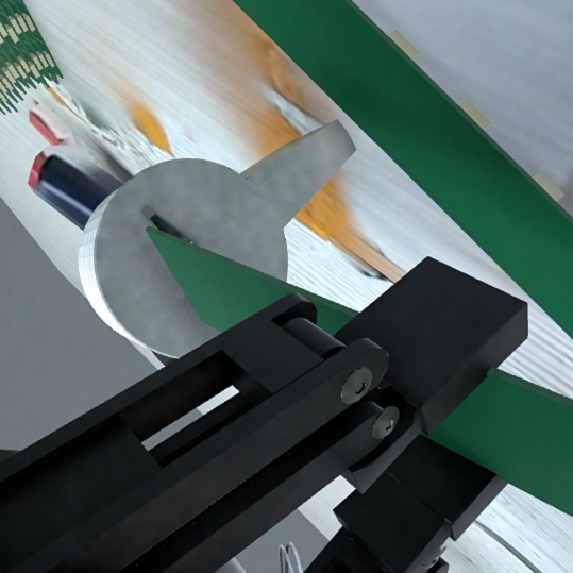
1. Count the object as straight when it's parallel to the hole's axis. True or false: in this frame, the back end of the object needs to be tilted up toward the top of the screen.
True
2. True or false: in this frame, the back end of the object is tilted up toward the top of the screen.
False
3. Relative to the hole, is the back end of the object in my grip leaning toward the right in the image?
Yes
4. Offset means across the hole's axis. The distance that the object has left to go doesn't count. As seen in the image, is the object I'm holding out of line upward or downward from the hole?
downward
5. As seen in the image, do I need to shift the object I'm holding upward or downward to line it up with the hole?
upward
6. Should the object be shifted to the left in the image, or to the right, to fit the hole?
It should be shifted to the right.
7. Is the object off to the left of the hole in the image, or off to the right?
It's off to the left.
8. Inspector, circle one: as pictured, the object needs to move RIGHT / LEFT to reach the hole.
Right
